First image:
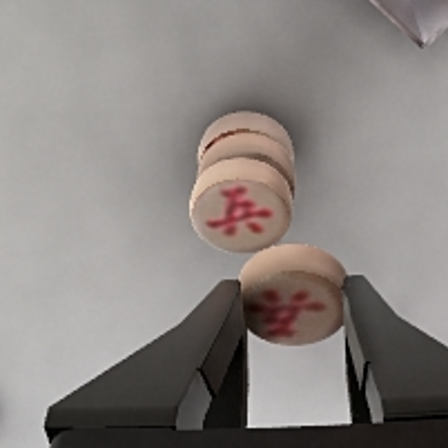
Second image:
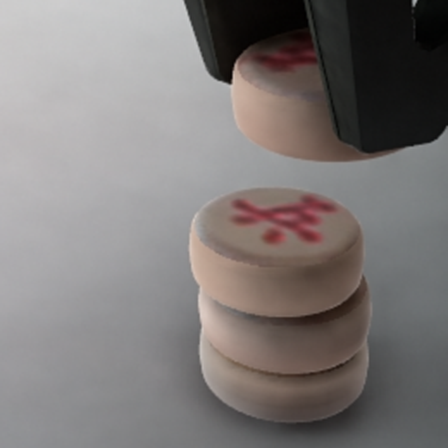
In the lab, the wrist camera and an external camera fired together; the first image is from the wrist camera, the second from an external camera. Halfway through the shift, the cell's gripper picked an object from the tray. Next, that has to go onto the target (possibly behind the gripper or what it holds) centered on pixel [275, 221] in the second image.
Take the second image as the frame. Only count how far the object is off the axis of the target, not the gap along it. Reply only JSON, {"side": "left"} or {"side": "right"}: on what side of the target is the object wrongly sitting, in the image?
{"side": "right"}

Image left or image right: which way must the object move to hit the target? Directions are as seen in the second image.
Image left

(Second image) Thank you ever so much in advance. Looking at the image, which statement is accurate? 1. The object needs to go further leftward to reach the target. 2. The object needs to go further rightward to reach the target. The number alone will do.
1

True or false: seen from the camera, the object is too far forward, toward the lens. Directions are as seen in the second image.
True

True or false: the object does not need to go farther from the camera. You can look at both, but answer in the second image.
False
